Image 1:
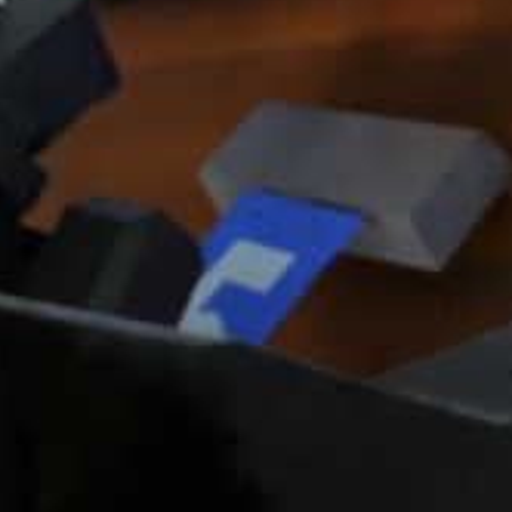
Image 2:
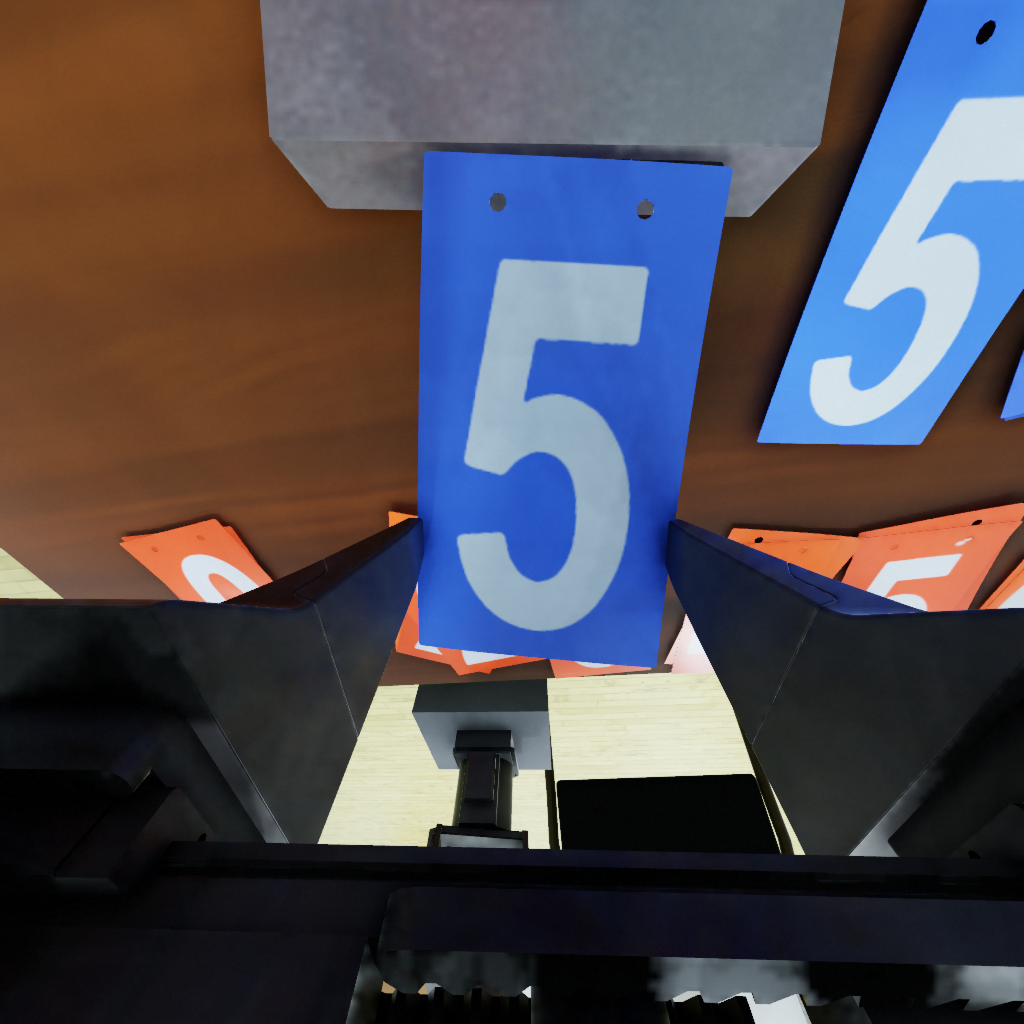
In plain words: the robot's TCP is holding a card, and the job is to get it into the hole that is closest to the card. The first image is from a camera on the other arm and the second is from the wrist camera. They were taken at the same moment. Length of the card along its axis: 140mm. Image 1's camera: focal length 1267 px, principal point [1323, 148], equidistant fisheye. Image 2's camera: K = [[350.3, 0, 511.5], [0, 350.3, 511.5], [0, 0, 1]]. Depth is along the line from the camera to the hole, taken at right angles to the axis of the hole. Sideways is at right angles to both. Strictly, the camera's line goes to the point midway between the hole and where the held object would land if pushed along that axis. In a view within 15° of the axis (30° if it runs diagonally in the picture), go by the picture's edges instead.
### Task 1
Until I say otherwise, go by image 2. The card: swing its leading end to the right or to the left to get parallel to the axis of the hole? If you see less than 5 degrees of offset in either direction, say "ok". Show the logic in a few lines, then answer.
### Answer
Leading end at [575, 154]
50 mm back along its center line: [559, 363]
If it were straight, that would be at [562, 364]
The difference has a component of 2.4 px to the left
At about 3.62 px/mm, that's 2.4 / 3.62 = 0.7 mm
Its rear end leans asin(0.7 / 50) = 1° that way, so its leading end points to the right
So: ok
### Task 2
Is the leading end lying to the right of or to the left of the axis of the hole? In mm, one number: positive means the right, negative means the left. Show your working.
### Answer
Leading end at [575, 154], hole at [573, 161]
Gap along the axis ≈ 2.3 mm
Pushed straight in, it lands at [576, 143]
Its miss has a component of 2.0 px to the right
Scale that way ≈ 3.91 px/mm
Offset = 2.0 / 3.91 = 0.5 mm
So: 0.5
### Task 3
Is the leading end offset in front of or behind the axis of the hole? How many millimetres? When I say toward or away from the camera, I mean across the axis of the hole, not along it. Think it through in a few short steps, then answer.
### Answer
Image 2: leading end at [575, 154], hole at [573, 161]
Image 1: leading end at [303, 201], hole at [313, 208]
Let g be the gap along the axis, d the offset away from image 2's camera, and s the offset to the right in image 2
s ≈ 0.5 mm
In image 2 it looks -1.4 mm out along the axis: 0.82 g + 0.57 d = -1.4
In image 1 it looks -4.8 mm across the axis (down is positive): 0.87 d + 0.49 s = -4.8
Solving: g = 2.3 mm, d = -5.8 mm
So: 5.8 mm in front
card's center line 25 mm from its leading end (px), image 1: [264, 247]
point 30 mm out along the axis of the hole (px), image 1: [268, 264]
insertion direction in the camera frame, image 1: [0.11, -0.63, 0.76]
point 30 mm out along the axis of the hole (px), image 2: [565, 285]
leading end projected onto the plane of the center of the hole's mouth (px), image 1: [306, 197]
